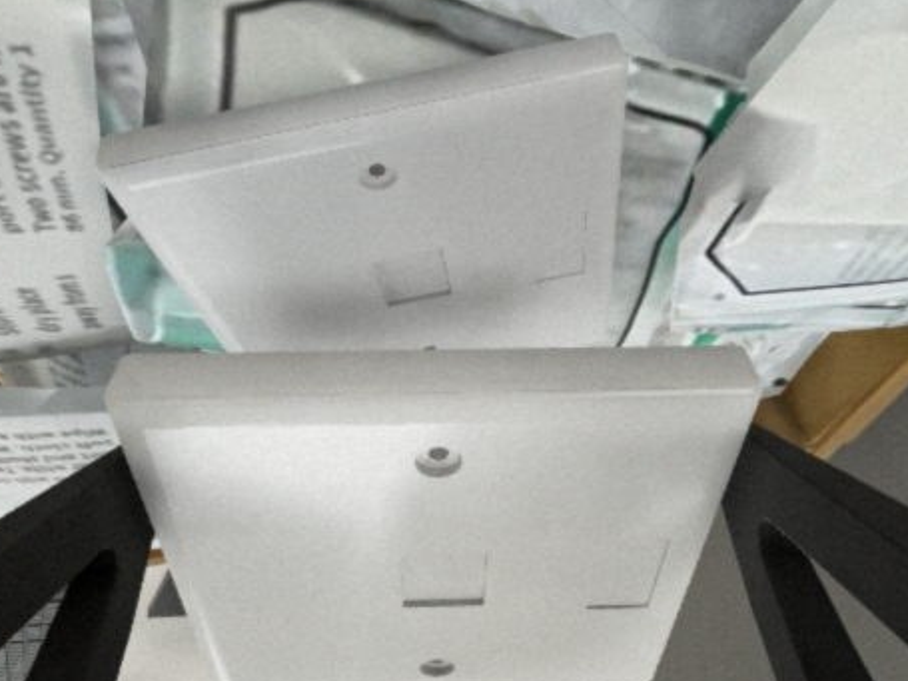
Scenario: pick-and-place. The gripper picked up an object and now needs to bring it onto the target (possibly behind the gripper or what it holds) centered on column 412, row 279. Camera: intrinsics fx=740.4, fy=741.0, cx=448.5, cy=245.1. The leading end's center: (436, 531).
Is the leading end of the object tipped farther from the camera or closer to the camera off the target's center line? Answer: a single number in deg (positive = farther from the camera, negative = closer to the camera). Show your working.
If it were straight, the object would be seen about 72° from end-on
It's seen about 58° from end-on
Its tail end leans 72 - 58 = 14° closer to the camera, so its leading end points farther from the camera
Final answer: 14
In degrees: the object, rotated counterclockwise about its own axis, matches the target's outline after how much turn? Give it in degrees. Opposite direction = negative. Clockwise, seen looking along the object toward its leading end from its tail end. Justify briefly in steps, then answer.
Across its leading end, its midline runs from (181, 537) to (686, 526)
Matched to the target, that would run from (193, 561) to (691, 500)
So it's rolled about 10° clockwise
Final answer: 10
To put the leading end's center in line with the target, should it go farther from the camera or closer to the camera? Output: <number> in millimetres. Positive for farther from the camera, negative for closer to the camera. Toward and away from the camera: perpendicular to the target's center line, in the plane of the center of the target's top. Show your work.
Leading end at (436, 531), target at (412, 279)
Gap along the axis ≈ 47.4 mm
Pushed straight on, it lands at (403, 310)
Its miss has a component of 28.5 px farther from the camera
Scale that way ≈ 2.77 px/mm
Offset = 28.5 / 2.77 = 10.3 mm
Final answer: -10.3
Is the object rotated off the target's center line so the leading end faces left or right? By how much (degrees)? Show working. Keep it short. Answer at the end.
Leading end at (436, 531)
10 mm back along its center line: (437, 586)
If it were straight, that would be at (445, 592)
The difference has a component of 6.8 px left
At about 6.06 px/mm, that's 6.8 / 6.06 = 1.1 mm
Its tail end leans asin(1.1 / 10) = 6° that way, so its leading end points right
Final answer: 6 degrees right
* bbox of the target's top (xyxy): [106, 69, 629, 414]
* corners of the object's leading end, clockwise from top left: (116, 354), (749, 344), (644, 646), (224, 658)
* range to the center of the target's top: 15.2 cm
